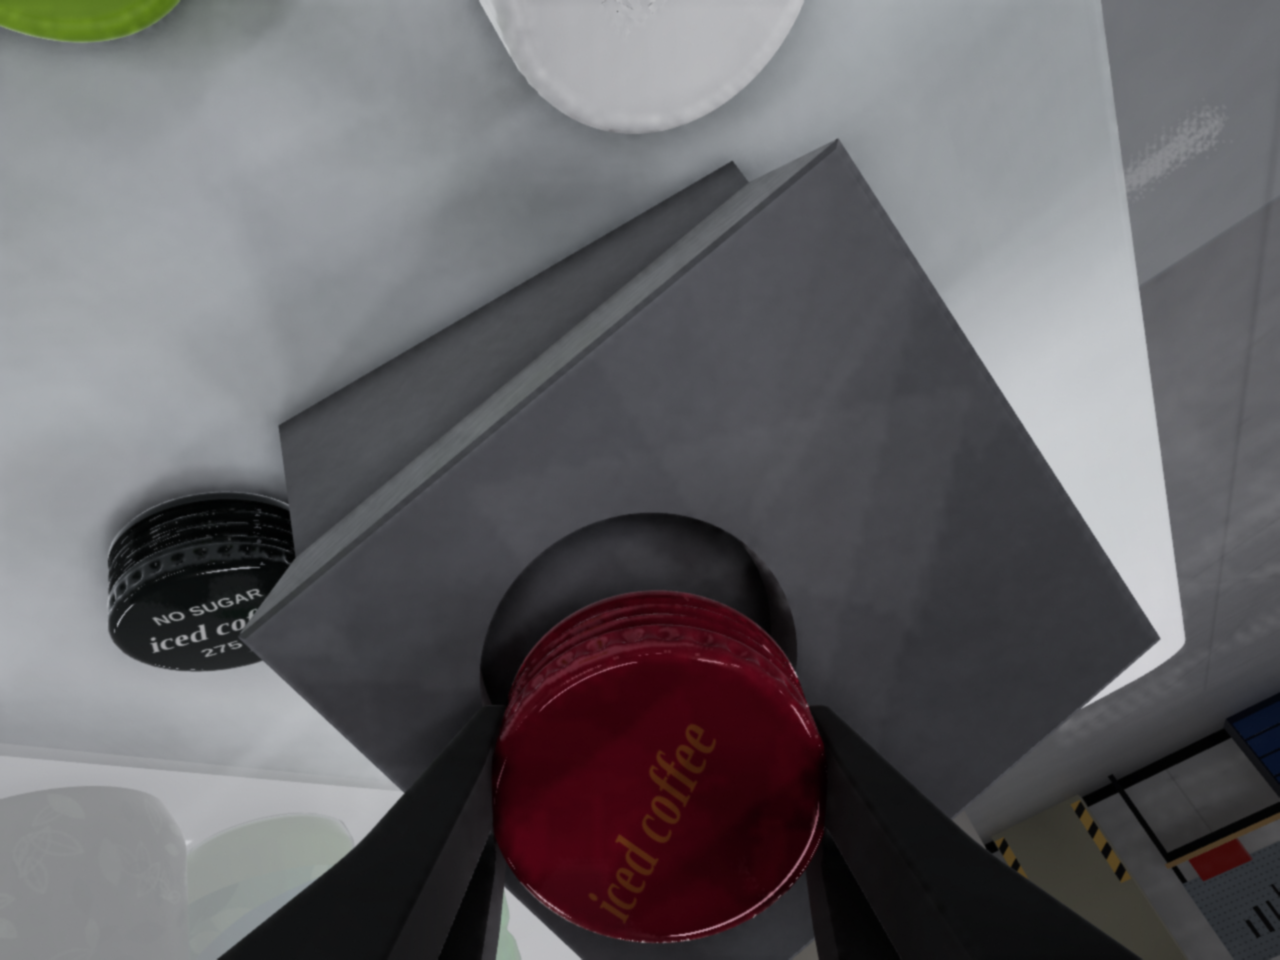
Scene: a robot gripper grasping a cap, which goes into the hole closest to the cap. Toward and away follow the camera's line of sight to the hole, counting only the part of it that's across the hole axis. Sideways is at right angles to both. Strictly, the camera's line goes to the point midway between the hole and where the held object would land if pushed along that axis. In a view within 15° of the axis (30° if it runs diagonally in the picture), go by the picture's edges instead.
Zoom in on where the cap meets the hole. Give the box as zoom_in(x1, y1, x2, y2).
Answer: zoom_in(370, 350, 980, 960)
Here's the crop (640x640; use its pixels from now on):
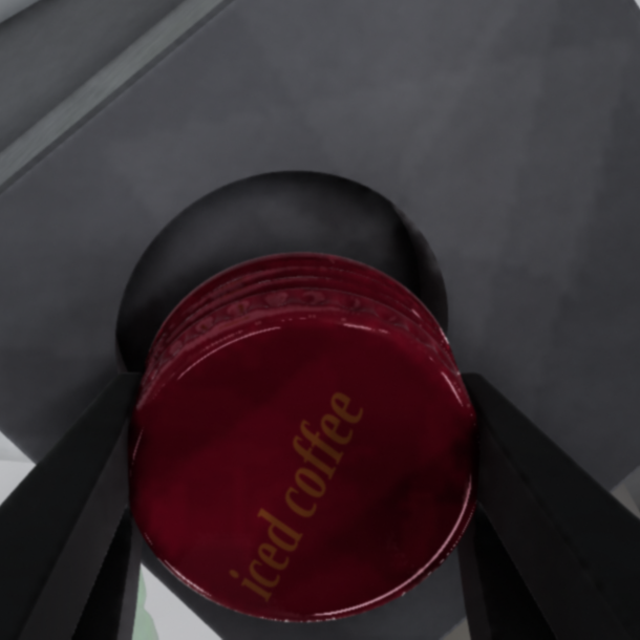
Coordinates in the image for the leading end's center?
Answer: [299, 392]
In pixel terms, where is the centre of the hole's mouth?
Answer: [287, 336]
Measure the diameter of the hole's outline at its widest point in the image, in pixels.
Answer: 341 px
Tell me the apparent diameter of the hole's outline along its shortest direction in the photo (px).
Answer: 309 px
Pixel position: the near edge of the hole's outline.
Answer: [218, 188]
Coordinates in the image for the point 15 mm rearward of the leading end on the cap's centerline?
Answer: [303, 467]
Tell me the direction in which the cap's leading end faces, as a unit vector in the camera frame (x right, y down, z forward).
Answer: [-0.01, -0.25, 0.97]
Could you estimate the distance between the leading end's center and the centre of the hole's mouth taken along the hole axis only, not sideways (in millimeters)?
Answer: 5.2 mm
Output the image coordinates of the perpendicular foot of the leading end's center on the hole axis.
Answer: [296, 353]
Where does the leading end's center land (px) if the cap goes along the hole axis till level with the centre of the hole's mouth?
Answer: [290, 373]
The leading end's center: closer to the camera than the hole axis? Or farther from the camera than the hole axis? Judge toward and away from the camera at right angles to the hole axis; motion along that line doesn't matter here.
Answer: Farther
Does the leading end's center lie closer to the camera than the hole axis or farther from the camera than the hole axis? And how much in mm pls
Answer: Farther, 4.9 mm
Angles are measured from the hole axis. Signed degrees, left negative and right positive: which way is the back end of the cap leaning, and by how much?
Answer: -11°
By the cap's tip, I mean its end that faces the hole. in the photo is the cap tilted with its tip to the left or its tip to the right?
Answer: right
